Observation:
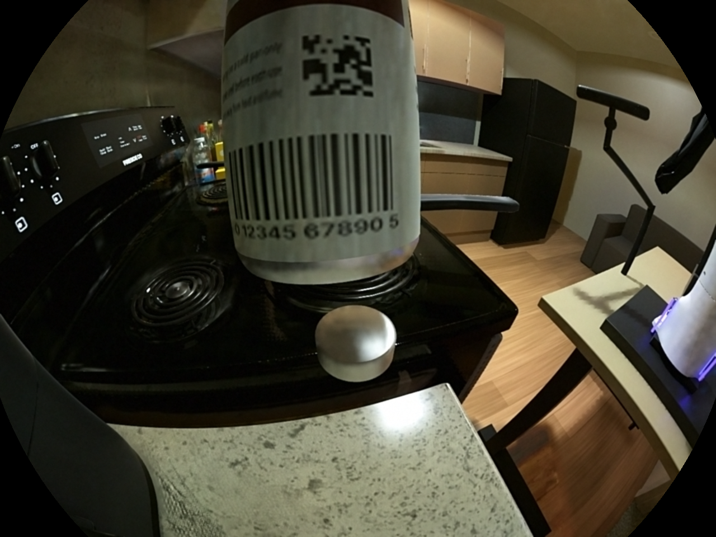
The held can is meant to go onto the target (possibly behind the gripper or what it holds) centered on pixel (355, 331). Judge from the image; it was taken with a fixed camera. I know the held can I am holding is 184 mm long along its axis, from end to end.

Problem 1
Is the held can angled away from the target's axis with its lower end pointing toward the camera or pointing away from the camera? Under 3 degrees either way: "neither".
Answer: toward
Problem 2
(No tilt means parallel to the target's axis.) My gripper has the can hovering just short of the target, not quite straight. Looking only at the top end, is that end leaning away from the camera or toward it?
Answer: Away from the camera.
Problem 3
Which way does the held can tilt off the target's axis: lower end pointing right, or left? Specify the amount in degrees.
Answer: right, 3 degrees
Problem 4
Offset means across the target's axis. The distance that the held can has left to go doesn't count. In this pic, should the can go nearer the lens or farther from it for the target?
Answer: Nearer
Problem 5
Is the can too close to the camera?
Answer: No.
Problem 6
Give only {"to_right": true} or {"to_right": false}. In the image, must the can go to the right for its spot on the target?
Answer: {"to_right": true}
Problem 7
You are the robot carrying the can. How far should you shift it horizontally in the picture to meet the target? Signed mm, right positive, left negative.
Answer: +7.8 mm
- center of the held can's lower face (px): (328,250)
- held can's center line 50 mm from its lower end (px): (318,80)
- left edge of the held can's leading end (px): (248,255)
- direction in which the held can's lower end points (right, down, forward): [0.04, 0.93, 0.37]
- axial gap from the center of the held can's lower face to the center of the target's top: 22.9 mm
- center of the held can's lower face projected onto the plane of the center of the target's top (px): (331,307)
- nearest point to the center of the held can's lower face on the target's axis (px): (356,272)
